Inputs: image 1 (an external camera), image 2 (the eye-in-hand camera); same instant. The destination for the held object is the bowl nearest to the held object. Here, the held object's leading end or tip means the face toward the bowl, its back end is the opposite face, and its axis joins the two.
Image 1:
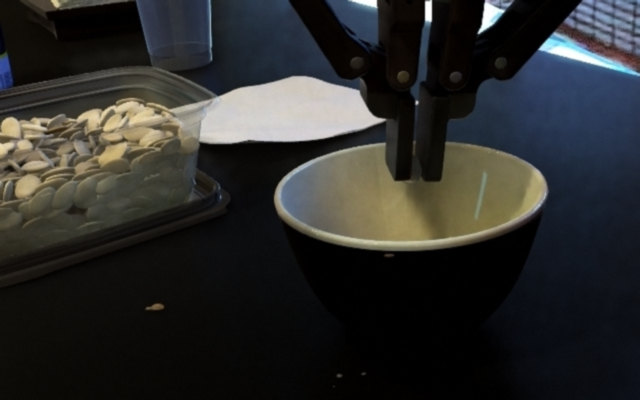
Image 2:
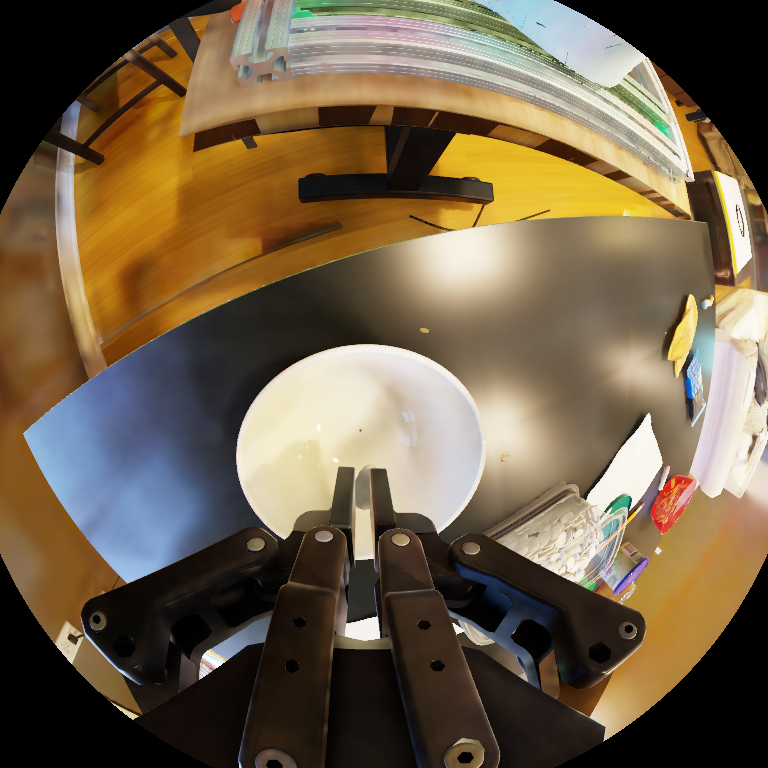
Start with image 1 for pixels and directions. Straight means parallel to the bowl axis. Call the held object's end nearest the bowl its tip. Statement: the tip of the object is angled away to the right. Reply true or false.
false
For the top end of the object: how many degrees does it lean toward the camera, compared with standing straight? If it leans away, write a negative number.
+15°
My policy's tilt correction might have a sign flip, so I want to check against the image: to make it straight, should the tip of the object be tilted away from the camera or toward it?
The tip should be tilted toward the camera.
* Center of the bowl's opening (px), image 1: (408, 184)
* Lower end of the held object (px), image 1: (409, 171)
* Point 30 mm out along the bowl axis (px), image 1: (406, 116)
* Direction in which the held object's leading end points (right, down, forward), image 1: [0.02, 0.78, 0.62]
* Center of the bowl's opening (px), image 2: (366, 477)
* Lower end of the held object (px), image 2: (366, 486)
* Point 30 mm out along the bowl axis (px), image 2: (375, 525)
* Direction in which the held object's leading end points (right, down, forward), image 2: [-0.15, -0.01, 0.99]
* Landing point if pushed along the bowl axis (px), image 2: (365, 479)
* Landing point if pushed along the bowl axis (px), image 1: (409, 183)
